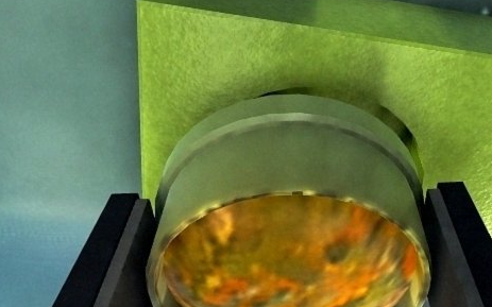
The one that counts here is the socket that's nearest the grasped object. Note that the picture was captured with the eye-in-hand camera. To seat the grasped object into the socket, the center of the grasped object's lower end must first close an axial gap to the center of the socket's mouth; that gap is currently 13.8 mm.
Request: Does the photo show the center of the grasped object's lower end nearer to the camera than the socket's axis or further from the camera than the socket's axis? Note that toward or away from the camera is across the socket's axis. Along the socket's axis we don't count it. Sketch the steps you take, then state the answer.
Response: Leading end at (292, 198), socket at (309, 184)
Gap along the axis ≈ 13.8 mm
Pushed straight in, it lands at (292, 167)
Its miss has a component of 17.0 px nearer to the camera
Scale that way ≈ 2.34 px/mm
Offset = 17.0 / 2.34 = 7.3 mm
Answer: nearer
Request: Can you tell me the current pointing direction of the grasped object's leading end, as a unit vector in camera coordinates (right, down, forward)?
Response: [-0.05, -0.53, 0.84]
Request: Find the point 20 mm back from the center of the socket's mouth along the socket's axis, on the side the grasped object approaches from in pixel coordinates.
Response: (310, 232)
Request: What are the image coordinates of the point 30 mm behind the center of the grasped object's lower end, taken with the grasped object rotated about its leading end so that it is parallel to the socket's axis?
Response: (289, 289)
